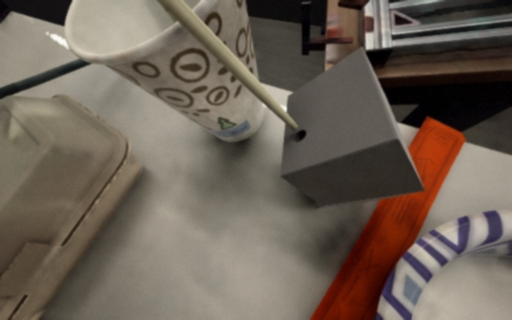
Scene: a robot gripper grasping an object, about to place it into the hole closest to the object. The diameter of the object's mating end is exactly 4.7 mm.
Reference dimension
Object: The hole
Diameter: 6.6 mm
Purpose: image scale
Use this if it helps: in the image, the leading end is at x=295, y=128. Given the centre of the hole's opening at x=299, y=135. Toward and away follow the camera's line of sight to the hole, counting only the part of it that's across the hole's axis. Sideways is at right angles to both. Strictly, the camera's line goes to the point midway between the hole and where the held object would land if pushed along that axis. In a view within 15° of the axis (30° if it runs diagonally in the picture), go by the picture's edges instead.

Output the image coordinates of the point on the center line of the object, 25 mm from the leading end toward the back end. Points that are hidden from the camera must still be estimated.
x=258, y=90

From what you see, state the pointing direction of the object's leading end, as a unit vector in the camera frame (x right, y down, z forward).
[0.70, 0.50, 0.52]

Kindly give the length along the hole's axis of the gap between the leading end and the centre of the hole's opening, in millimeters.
2.1

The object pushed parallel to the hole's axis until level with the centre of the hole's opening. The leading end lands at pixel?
x=298, y=130

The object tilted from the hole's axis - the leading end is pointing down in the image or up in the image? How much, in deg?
1 degree down

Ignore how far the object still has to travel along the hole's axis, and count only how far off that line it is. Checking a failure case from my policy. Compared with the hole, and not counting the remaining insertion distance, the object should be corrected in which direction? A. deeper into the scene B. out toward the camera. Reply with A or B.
B

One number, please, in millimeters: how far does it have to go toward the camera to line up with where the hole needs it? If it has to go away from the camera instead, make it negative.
+3.8 mm

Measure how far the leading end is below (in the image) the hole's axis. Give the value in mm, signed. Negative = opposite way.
-1.1

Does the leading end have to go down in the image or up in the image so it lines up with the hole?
Down

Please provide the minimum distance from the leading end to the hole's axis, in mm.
4.0
